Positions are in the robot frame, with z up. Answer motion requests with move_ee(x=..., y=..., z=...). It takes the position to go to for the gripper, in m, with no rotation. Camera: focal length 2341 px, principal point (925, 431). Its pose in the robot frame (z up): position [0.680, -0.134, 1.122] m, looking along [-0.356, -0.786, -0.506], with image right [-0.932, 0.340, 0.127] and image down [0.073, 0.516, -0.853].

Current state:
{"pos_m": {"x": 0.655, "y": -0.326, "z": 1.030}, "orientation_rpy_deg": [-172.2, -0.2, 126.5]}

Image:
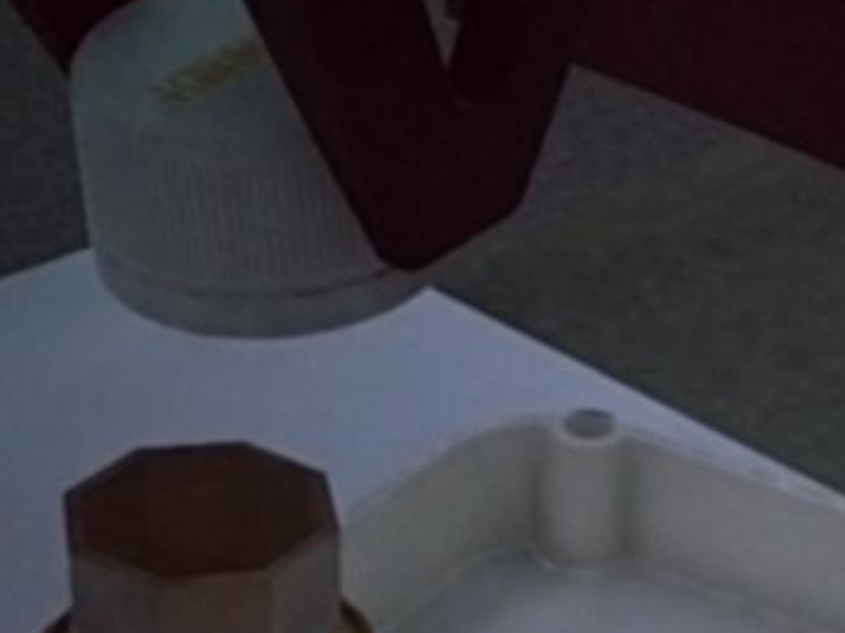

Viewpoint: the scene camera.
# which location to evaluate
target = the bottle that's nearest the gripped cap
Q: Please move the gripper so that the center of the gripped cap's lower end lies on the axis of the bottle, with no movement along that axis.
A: move_ee(x=0.662, y=-0.327, z=1.030)
